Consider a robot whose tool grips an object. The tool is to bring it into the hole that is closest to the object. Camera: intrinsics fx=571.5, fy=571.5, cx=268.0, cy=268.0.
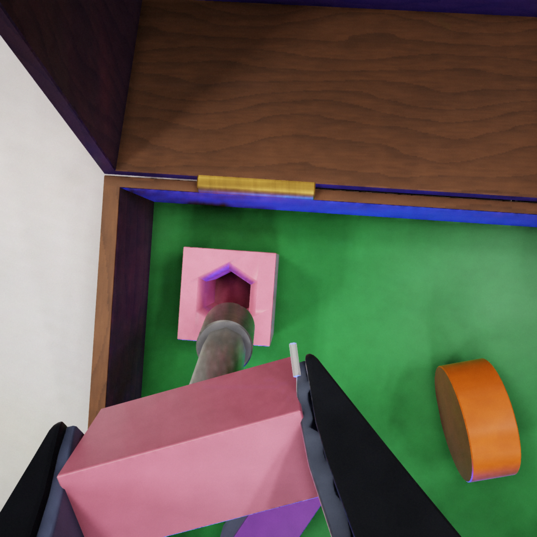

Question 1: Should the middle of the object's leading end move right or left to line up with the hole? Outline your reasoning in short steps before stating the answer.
Leading end at [229, 326], hole at [226, 296]
Gap along the axis ≈ 30.3 mm
Pushed straight in, it lands at [242, 314]
Its miss has a component of 15.4 px right
Scale that way ≈ 3.6 px/mm
Offset = 15.4 / 3.6 = 4.3 mm
Answer: Left
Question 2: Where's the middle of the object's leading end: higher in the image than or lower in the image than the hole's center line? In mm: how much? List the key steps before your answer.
Leading end at [229, 326], hole at [226, 296]
Gap along the axis ≈ 30.3 mm
Pushed straight in, it lands at [242, 314]
Its miss has a component of 17.3 px down in the image
Scale that way ≈ 3.61 px/mm
Offset = 17.3 / 3.61 = 4.8 mm
Answer: 4.8 mm lower
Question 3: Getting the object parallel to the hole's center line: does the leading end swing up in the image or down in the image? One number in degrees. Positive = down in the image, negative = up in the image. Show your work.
Leading end at [229, 326]
50 mm back along its center line: [203, 436]
If it were straight, that would be at [186, 368]
The difference has a component of 69.3 px down in the image
At about 7.26 px/mm, that's 69.3 / 7.26 = 9.5 mm
Its tail end leans asin(9.5 / 50) = 11° that way, so its leading end points up in the image
Answer: +11
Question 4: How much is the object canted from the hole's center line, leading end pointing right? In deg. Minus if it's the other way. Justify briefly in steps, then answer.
Leading end at [229, 326]
50 mm back along its center line: [203, 436]
If it were straight, that would be at [186, 368]
The difference has a component of 15.1 px right
At about 7.23 px/mm, that's 15.1 / 7.23 = 2.1 mm
Its tail end leans asin(2.1 / 50) = 2° that way, so its leading end points left
Answer: -2
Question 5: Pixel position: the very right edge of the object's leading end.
[254, 326]
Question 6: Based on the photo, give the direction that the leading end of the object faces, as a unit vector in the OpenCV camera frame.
[0.00, -0.20, 0.98]
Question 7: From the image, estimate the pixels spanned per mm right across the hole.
3.6
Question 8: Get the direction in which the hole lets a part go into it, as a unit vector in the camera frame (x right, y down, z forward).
[0.05, -0.01, 1.00]
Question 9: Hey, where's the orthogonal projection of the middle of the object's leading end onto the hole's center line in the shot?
[210, 305]
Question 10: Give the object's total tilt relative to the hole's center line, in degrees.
11
